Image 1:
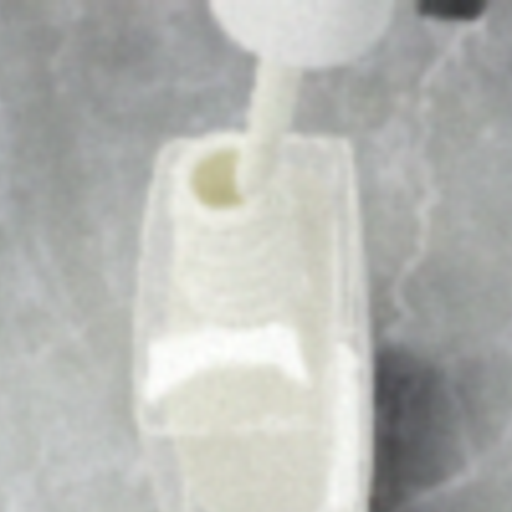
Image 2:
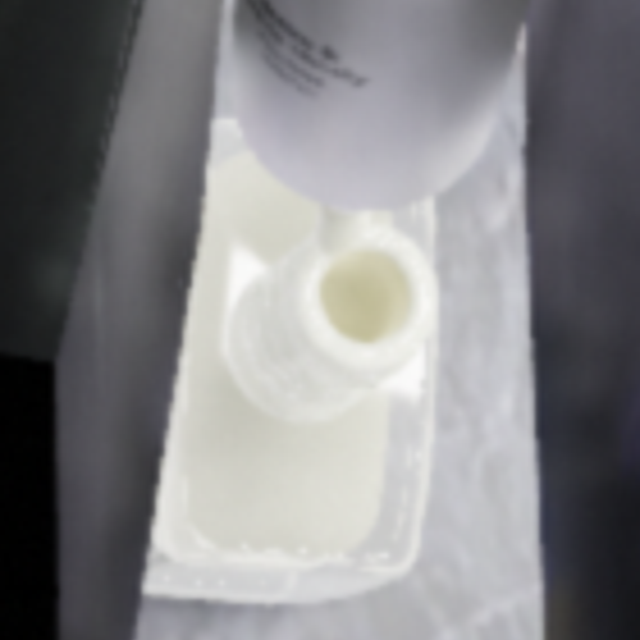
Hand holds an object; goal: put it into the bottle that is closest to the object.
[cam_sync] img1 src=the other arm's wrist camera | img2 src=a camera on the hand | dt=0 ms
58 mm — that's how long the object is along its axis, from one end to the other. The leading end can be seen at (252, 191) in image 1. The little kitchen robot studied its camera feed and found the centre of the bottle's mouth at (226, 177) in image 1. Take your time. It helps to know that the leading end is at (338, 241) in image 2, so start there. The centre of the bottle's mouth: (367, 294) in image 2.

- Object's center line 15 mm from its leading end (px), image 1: (276, 86)
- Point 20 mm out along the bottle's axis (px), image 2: (478, 210)
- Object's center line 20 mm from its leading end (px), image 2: (357, 134)
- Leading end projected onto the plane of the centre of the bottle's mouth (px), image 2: (330, 248)
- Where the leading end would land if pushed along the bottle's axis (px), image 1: (254, 203)
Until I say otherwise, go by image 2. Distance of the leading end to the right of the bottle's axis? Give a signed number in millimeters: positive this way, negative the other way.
-2.7
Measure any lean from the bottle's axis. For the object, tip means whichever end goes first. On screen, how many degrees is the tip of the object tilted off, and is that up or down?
2°, down
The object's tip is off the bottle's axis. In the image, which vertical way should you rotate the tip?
Up
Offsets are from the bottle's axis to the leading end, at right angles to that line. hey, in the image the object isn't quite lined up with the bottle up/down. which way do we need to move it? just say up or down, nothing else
down
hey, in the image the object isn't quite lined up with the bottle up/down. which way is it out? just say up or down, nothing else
up
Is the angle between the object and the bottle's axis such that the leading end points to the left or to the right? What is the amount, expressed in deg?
16 degrees right
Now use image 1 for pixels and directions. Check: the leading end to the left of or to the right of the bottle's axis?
Right
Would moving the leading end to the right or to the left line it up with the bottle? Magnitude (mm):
2.0 mm left
